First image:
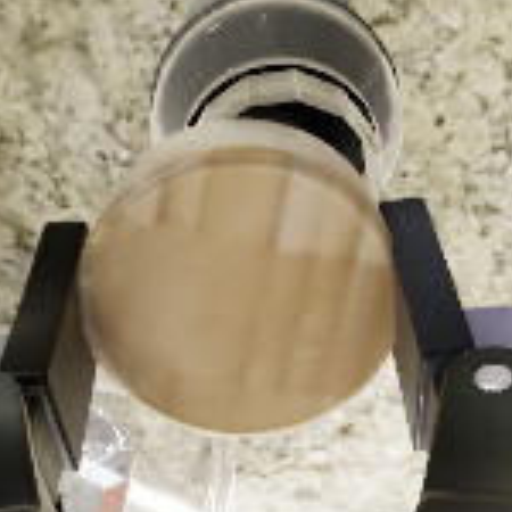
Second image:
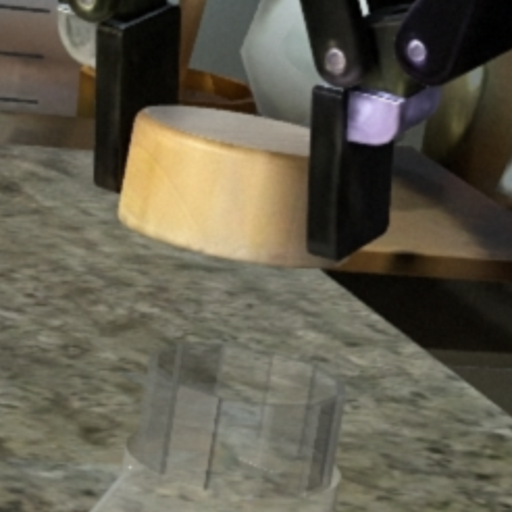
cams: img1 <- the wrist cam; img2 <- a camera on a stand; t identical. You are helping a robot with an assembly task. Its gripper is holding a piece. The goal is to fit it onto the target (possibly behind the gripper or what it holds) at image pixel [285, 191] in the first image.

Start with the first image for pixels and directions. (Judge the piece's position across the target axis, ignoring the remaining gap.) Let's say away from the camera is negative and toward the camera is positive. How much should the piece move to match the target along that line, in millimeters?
+1.2 mm
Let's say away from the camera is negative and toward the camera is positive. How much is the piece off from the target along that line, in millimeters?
-1.2 mm
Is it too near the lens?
No
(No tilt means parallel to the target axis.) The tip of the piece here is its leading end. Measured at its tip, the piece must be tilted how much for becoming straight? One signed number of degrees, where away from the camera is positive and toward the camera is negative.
-3°
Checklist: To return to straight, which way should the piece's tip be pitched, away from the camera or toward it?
The tip should be pitched 3° toward the camera.
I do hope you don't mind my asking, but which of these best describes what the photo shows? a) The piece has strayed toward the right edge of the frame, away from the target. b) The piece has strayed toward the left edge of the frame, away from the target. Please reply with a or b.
b
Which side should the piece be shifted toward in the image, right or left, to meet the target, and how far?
Right, 8.5 mm
